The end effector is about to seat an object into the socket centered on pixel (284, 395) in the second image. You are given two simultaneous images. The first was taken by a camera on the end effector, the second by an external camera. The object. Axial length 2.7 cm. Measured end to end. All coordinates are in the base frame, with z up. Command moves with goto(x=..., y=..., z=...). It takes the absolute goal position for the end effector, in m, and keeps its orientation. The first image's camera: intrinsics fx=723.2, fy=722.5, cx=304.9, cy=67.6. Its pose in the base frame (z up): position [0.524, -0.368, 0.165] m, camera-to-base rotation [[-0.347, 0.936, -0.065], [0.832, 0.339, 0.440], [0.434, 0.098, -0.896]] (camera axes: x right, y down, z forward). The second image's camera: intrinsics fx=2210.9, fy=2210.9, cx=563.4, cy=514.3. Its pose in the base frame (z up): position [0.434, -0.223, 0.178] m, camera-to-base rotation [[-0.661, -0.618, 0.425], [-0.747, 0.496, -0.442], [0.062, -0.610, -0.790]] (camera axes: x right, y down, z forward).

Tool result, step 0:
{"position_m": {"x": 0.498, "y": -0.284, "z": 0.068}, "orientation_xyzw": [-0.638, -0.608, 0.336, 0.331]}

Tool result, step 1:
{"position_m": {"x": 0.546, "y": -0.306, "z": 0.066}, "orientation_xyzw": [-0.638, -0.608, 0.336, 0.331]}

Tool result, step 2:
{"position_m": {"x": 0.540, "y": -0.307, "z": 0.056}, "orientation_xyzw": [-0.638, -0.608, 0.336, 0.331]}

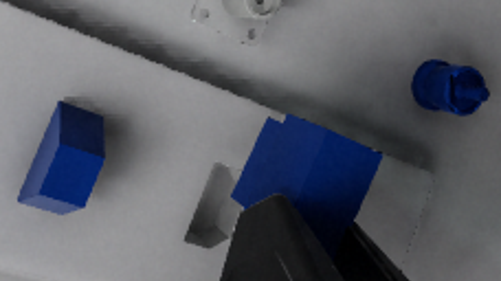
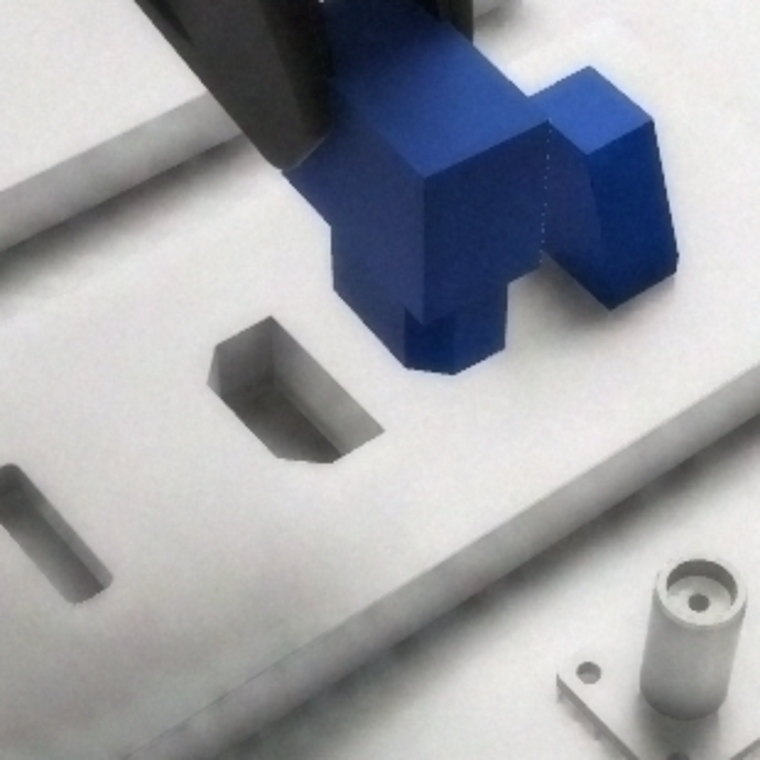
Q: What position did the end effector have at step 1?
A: {"x": 0.546, "y": -0.306, "z": 0.066}

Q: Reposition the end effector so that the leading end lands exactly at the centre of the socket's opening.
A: goto(x=0.554, y=-0.303, z=0.034)

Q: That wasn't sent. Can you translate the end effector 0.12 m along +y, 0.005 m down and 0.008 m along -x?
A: goto(x=0.532, y=-0.187, z=0.051)
